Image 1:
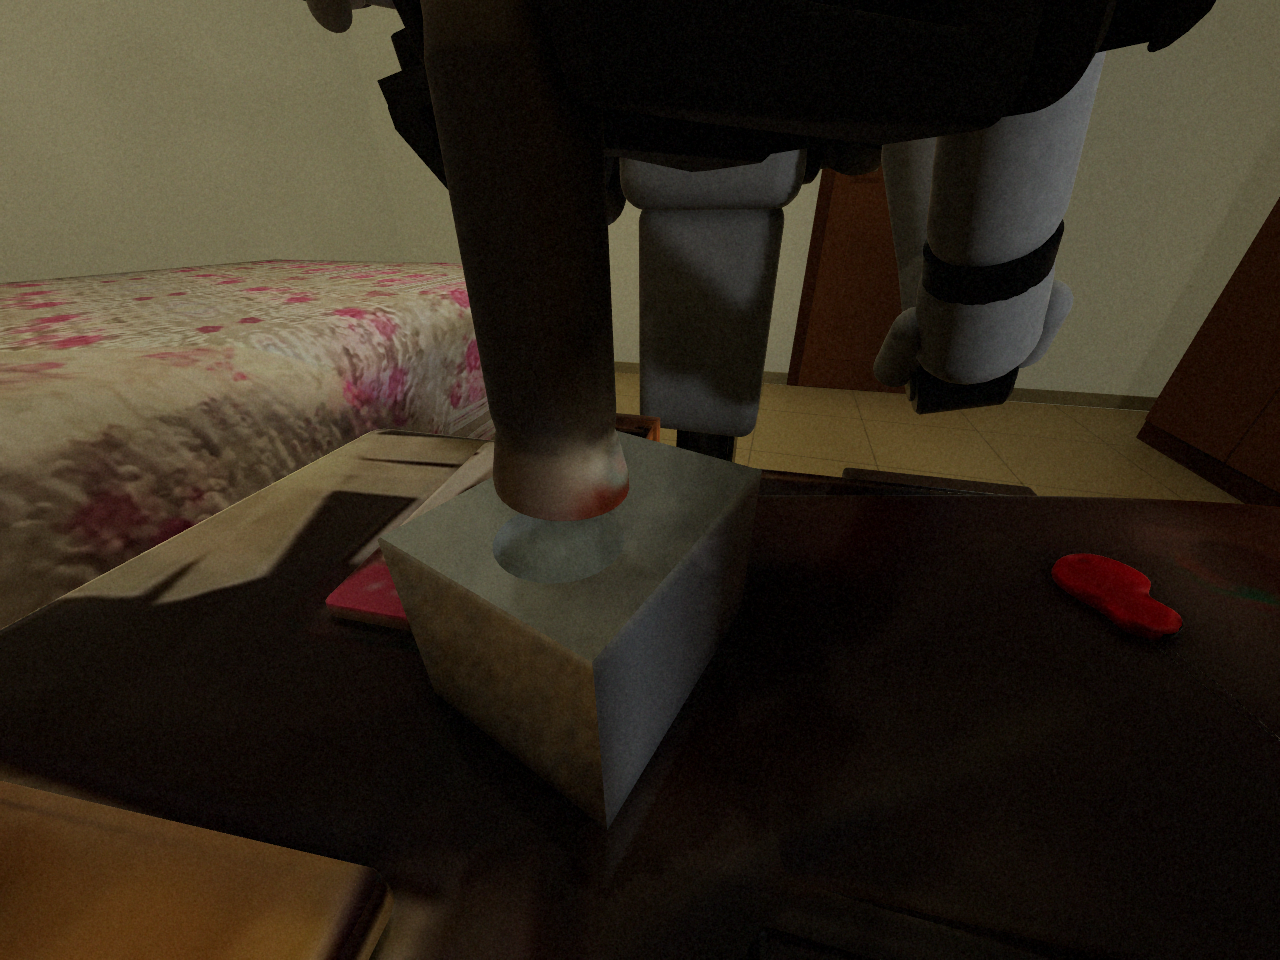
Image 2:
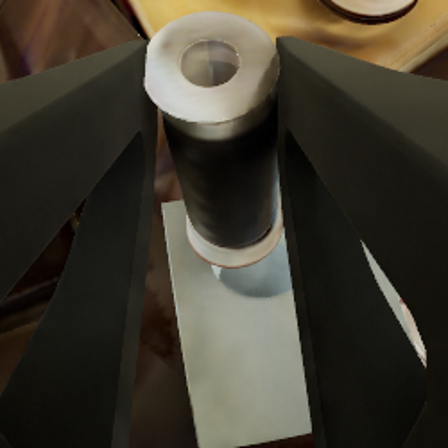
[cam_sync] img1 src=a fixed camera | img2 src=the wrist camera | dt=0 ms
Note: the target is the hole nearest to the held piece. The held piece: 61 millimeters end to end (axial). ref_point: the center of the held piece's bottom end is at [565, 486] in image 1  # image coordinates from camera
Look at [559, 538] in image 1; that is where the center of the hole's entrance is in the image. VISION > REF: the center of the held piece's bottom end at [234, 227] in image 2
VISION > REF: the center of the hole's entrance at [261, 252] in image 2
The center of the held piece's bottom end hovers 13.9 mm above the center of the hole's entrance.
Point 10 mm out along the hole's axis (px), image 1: [553, 491]
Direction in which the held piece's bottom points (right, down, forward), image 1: [0.00, 0.86, 0.50]
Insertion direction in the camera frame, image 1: [0.00, 0.86, 0.51]
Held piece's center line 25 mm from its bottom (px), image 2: [225, 181]
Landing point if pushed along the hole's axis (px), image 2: [237, 247]
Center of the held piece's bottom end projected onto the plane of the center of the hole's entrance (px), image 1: [572, 555]
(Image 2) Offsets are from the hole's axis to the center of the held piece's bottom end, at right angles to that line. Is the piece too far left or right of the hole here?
left
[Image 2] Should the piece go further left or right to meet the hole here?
right
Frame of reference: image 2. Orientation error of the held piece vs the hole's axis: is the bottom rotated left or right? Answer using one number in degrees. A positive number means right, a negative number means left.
0
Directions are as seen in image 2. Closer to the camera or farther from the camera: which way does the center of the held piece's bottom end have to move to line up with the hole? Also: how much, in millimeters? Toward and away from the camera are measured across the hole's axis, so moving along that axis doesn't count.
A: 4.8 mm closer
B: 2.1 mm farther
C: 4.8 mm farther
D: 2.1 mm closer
D
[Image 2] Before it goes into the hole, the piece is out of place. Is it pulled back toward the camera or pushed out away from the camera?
Pushed out
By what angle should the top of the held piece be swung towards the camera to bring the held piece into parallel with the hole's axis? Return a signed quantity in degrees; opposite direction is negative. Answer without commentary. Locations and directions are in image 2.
0
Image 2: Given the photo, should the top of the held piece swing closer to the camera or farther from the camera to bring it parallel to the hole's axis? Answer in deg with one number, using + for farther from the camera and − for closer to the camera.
0
